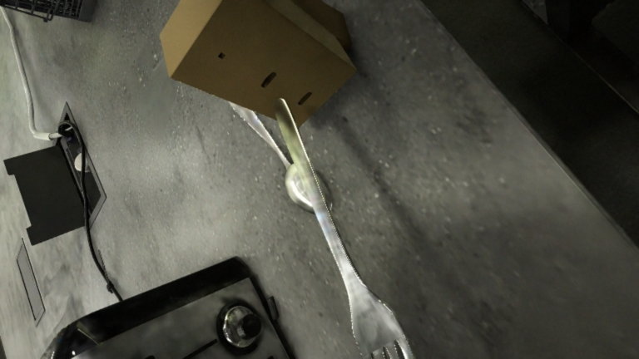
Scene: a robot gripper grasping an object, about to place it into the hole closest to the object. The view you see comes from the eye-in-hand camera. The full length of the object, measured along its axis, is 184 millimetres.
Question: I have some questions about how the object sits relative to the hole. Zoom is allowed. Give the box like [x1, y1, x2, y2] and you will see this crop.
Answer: [220, 40, 330, 150]
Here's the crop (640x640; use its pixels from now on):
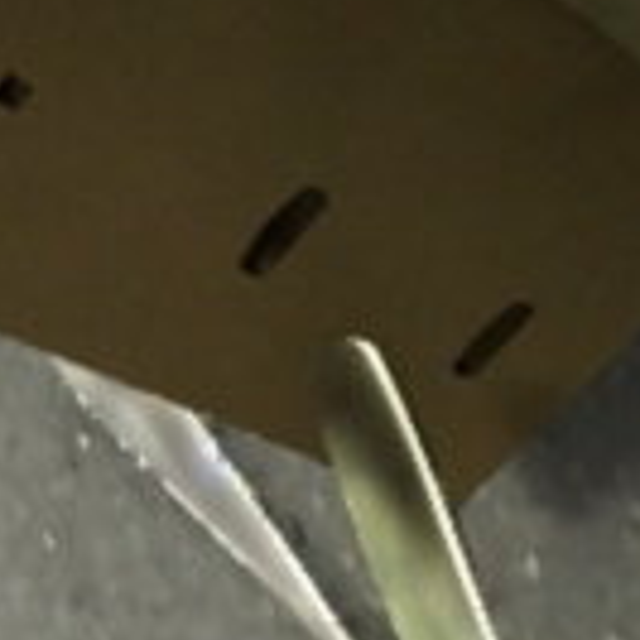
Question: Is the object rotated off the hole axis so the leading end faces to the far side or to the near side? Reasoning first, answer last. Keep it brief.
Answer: If it were straight, the object would be seen about 47° from end-on
It's seen about 39° from end-on
Its tail end leans 47 - 39 = 8° to the near side, so its leading end points to the far side
=> Far side
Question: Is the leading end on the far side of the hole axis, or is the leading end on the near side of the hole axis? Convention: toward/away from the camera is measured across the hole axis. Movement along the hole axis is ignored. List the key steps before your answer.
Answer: Leading end at x=334, y=354, hole at x=282, y=231
Gap along the axis ≈ 15.4 mm
Pushed straight in, it lands at x=292, y=259
Its miss has a component of 30.4 px to the far side
Scale that way ≈ 6.85 px/mm
Offset = 30.4 / 6.85 = 4.4 mm
=> Far side
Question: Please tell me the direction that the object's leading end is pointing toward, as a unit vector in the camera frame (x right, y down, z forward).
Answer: [-0.33, -0.74, 0.58]
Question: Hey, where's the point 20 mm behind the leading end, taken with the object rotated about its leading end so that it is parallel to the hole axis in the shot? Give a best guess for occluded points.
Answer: x=392, y=487
